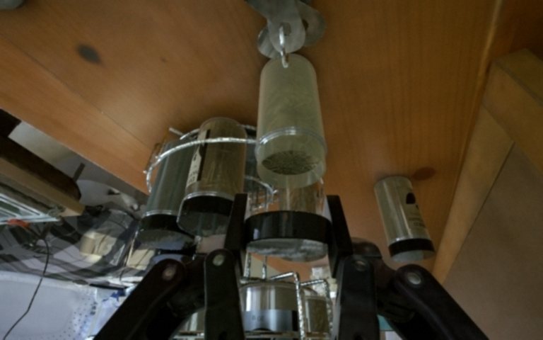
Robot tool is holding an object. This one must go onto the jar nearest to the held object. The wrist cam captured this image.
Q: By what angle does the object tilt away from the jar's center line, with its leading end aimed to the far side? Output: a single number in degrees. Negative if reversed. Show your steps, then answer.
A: If it were straight, the object would be seen about 67° from end-on
It's seen about 73° from end-on
Its tail end leans 73 - 67 = 6° to the far side, so its leading end points to the near side
=> -6
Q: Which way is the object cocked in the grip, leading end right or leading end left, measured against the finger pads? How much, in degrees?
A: 0 degrees
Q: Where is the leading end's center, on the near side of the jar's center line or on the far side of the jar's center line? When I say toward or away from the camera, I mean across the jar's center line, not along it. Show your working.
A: Leading end at (287, 225), jar at (291, 171)
Gap along the axis ≈ 32.5 mm
Pushed straight on, it lands at (286, 173)
Its miss has a component of 2.4 px to the far side
Scale that way ≈ 0.96 px/mm
Offset = 2.4 / 0.96 = 2.5 mm
=> far side
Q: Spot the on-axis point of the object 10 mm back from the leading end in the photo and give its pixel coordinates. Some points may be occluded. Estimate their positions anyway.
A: (287, 244)
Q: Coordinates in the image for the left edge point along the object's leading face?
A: (244, 224)
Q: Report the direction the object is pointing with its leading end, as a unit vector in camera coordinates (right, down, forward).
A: [0.03, -0.87, 0.49]
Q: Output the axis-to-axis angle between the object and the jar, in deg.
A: 6 degrees
